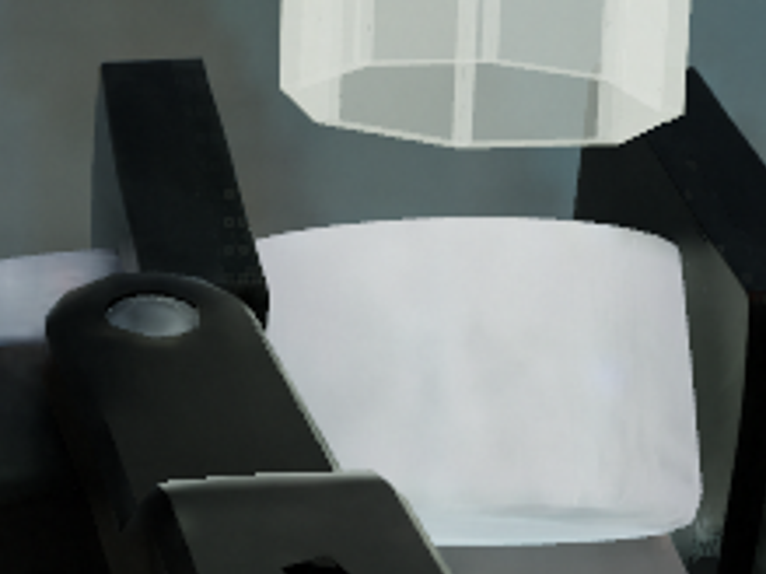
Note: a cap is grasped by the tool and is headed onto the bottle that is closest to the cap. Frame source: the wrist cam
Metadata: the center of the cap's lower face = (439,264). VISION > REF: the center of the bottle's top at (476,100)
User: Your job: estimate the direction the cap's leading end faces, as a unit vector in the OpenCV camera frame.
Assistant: [0.01, -0.96, 0.29]

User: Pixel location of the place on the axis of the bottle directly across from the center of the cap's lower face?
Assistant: (468,269)

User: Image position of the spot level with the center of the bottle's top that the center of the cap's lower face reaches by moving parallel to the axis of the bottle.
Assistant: (446,96)

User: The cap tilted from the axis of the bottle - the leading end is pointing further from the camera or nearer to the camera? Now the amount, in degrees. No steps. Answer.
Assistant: 28° further

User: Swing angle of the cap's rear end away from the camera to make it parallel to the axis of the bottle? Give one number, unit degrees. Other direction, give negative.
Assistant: +28

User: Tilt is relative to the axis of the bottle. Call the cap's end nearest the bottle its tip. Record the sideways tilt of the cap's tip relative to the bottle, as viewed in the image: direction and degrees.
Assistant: Left, 6°

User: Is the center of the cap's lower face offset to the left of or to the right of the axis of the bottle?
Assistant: left

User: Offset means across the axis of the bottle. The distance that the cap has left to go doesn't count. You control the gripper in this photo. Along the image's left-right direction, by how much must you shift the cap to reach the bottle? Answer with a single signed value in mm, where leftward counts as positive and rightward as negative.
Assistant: -1.9 mm

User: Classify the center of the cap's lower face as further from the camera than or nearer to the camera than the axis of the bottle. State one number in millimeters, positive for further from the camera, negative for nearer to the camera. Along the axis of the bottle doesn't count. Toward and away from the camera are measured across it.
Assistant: +0.6

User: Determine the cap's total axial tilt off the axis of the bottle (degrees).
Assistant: 28
